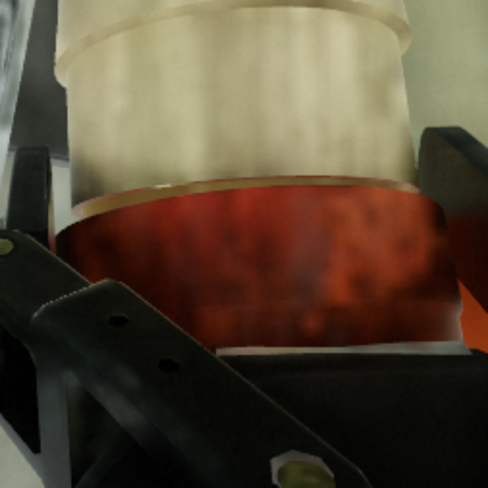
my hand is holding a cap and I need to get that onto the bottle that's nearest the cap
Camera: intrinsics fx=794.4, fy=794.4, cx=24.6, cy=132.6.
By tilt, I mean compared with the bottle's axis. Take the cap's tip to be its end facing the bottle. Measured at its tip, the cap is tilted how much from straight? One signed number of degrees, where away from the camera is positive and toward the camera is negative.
+5°

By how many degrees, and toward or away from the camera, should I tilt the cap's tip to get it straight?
5 degrees, toward the camera.

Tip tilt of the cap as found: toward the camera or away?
As found, the tip is tilted 5° away from the camera.

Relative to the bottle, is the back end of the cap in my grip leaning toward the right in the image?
Yes

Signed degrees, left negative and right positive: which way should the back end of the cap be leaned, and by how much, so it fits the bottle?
-2°

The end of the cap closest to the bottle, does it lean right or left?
It leans left.
